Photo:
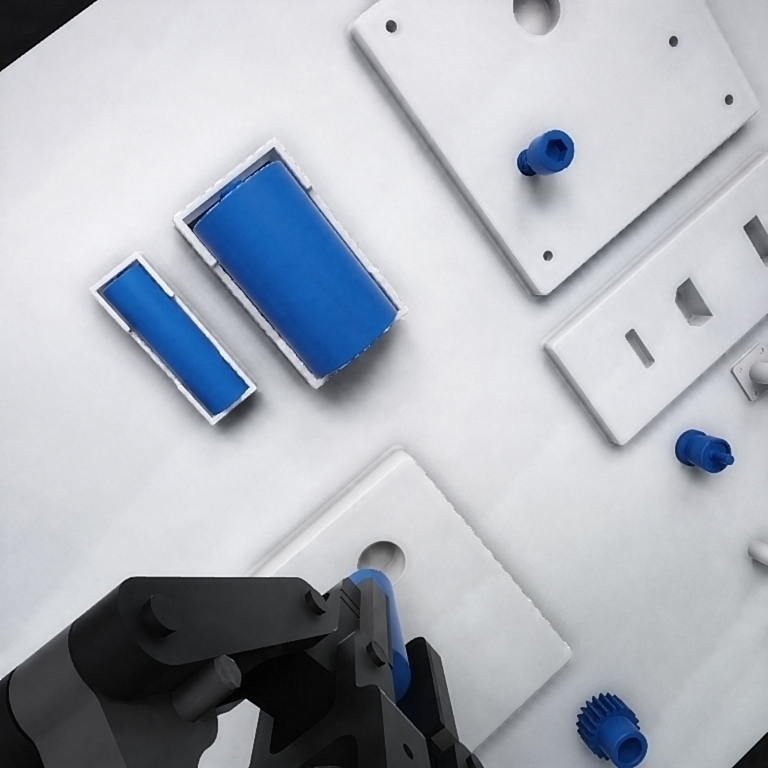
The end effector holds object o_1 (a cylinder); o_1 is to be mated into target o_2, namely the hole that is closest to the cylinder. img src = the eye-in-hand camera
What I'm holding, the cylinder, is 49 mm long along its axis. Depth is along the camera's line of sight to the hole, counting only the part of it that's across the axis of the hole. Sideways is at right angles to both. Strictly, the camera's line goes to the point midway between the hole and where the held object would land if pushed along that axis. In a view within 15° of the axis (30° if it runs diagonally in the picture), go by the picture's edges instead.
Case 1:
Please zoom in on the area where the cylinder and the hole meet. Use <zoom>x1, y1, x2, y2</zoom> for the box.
<zoom>270, 480, 450, 660</zoom>
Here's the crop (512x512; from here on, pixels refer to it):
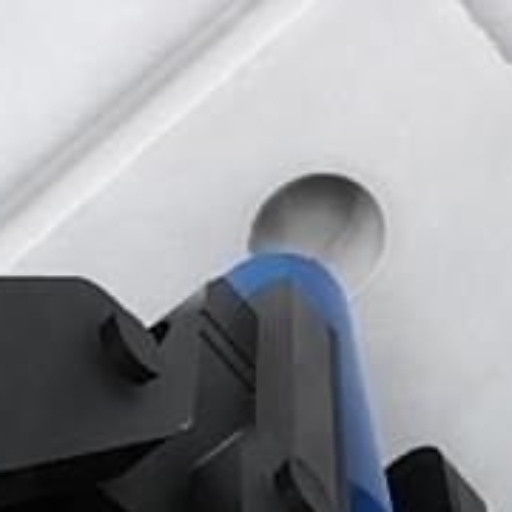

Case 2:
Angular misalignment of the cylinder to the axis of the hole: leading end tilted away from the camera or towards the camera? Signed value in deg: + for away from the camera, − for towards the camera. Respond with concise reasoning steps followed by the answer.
If it were straight, the cylinder would be seen about 28° from end-on
It's seen about 23° from end-on
Its tail end leans 28 - 23 = 5° towards the camera, so its leading end points away from the camera
Answer: 5

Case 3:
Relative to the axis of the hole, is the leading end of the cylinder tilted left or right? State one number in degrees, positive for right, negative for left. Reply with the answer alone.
8
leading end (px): [276, 321]
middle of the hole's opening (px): [317, 241]
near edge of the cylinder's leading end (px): [243, 258]
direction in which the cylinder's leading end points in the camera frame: [-0.07, -0.10, 0.99]

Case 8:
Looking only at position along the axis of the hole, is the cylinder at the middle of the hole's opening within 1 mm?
no
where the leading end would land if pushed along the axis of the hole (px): [241, 250]
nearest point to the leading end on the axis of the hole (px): [359, 311]
